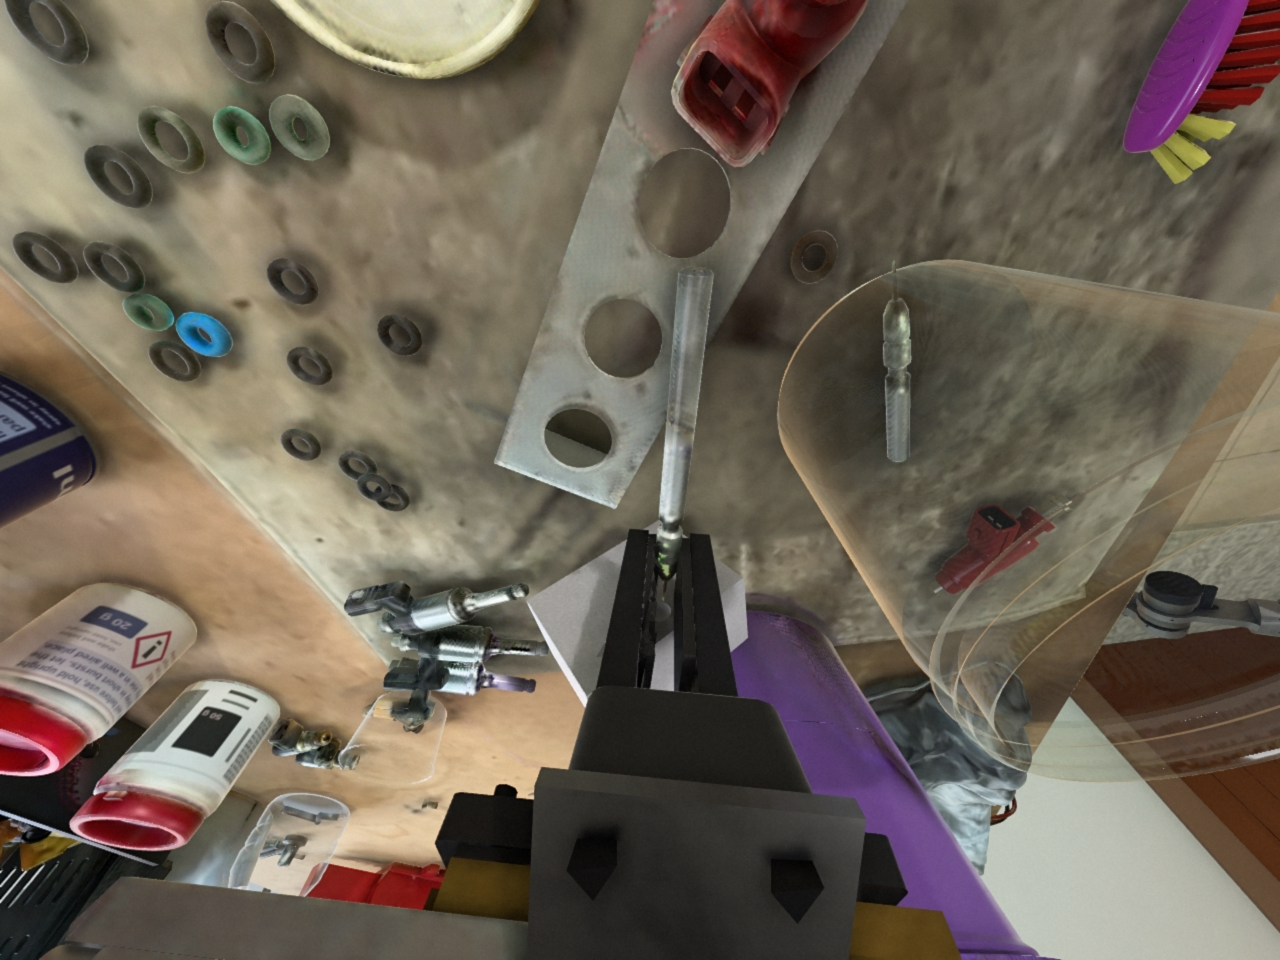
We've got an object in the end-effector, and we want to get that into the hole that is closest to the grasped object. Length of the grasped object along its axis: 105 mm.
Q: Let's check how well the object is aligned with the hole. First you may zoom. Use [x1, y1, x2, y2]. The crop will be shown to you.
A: [600, 550, 710, 660]
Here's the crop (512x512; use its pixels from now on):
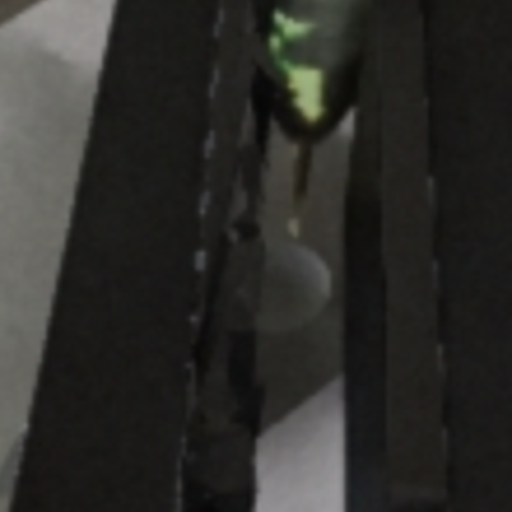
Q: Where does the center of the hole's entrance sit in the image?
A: (277, 287)
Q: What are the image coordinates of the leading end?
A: (294, 237)
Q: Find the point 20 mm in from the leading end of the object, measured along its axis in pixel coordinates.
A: (314, 46)
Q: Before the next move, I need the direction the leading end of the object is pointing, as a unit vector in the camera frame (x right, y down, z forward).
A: [-0.04, 0.83, 0.56]
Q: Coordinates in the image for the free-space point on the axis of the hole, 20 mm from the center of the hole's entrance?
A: (233, 103)
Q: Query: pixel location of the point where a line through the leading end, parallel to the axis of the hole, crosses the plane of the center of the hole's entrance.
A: (300, 263)
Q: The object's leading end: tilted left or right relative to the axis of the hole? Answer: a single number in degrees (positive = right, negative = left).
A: -12
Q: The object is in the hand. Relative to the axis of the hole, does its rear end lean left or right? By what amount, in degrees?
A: Right, 12°
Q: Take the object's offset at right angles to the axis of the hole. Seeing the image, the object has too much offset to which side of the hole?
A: The right
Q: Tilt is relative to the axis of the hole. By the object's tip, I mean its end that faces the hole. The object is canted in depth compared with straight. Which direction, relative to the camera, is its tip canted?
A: Away from the camera
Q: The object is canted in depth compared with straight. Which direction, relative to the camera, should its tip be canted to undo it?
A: Toward the camera
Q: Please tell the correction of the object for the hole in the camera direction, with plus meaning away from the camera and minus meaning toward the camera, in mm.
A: -1.7 mm
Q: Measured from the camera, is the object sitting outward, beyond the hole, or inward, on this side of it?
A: Outward
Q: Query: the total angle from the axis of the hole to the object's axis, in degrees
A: 13°
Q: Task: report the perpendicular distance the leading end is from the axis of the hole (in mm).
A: 2.7 mm
